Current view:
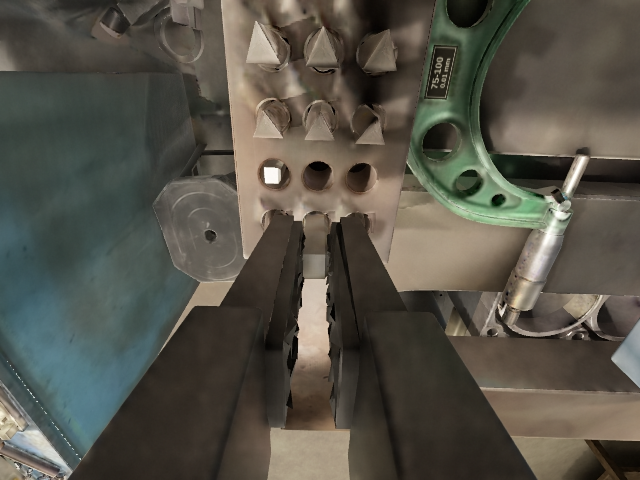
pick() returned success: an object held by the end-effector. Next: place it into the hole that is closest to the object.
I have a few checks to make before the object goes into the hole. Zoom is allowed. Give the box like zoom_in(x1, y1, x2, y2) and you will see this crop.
zoom_in(240, 140, 400, 300)
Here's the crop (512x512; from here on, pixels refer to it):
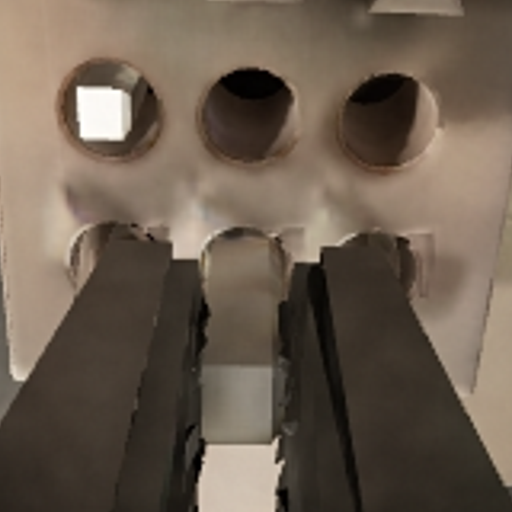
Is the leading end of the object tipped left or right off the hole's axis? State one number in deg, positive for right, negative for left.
0
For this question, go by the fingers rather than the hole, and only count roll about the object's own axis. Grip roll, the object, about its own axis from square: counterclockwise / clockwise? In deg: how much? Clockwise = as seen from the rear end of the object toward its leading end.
counterclockwise, 1°
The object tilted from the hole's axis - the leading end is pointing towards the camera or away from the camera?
away
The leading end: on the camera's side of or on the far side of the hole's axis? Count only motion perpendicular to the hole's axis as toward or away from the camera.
far side
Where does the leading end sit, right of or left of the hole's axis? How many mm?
0 mm
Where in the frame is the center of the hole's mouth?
(250,118)
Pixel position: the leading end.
(246,266)
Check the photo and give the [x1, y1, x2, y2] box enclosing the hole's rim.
[201, 68, 299, 165]
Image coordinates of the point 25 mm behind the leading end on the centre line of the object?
(242,394)
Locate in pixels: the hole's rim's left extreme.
(200,115)
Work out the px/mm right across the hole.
8.3
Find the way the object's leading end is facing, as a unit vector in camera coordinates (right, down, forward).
[0.00, -0.40, 0.91]
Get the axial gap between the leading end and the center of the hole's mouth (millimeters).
33 mm
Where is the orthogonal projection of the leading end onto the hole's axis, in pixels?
(244,226)
